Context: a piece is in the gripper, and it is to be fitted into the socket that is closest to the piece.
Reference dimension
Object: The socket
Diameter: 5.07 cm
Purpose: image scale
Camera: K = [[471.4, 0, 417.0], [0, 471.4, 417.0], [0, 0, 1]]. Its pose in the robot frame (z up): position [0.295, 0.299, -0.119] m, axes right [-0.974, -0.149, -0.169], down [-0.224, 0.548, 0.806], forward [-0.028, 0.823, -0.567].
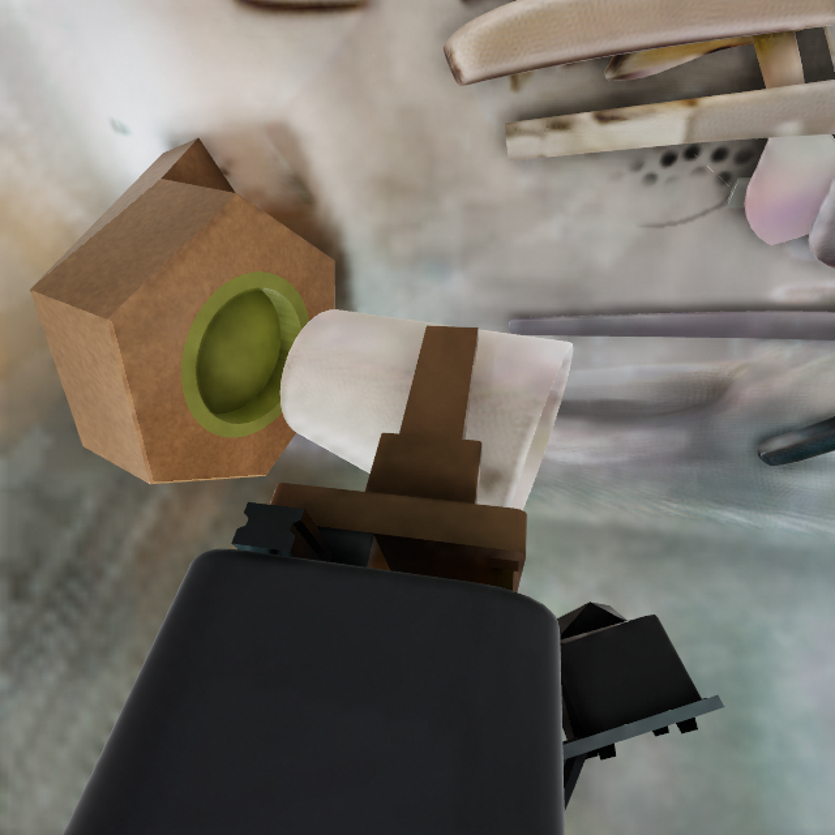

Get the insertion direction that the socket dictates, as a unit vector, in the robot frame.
[0.91, 0.26, -0.32]
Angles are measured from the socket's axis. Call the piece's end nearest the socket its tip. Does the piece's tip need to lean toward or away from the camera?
It needs to lean away from the camera.
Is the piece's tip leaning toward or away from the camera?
It's leaning toward the camera.
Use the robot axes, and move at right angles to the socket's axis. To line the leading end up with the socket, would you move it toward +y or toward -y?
+y
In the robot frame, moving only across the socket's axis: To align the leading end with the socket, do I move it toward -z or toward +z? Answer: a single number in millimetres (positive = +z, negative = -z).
2.4
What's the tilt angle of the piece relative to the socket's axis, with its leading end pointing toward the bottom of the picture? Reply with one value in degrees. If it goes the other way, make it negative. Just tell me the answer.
1
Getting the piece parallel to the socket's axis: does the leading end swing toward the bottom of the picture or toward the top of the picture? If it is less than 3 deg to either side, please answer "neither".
neither
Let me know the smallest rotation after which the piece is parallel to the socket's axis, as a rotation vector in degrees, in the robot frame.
[0, 2, 2]
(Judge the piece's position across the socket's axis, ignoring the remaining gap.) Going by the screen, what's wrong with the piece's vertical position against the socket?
It's high
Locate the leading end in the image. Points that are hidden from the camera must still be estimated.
(322, 372)
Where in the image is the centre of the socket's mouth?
(255, 358)
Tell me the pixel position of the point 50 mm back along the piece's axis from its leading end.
(456, 418)
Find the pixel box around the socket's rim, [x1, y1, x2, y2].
[196, 288, 301, 424]
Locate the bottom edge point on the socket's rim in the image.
(232, 423)
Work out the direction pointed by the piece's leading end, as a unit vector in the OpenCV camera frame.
[-0.89, -0.31, 0.33]
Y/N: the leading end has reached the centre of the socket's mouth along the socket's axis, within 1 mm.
No
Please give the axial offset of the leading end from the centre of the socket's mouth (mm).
29.5 mm
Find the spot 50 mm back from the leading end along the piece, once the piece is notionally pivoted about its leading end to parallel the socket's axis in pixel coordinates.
(453, 419)
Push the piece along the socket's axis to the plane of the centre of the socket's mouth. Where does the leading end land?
(257, 350)
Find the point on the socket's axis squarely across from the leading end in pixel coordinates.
(319, 381)
